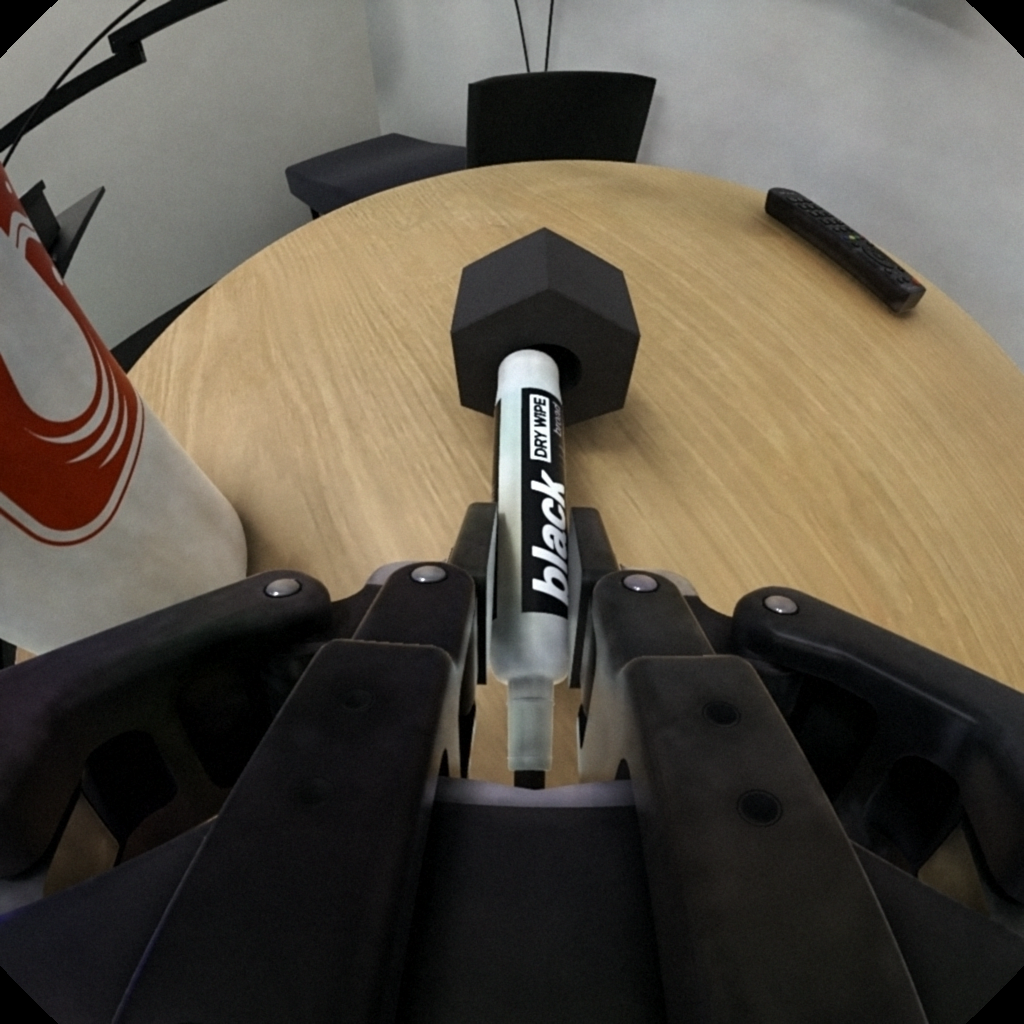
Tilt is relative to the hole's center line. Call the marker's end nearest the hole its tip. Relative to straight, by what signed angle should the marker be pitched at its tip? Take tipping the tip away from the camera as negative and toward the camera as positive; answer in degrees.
+5°
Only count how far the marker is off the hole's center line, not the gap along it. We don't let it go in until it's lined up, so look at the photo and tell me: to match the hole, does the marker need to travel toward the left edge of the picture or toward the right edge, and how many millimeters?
Toward the right edge, 5.0 mm
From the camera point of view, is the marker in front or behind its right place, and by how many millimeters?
In front, 1.9 mm
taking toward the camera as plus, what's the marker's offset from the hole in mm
+1.9 mm
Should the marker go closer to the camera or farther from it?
Farther
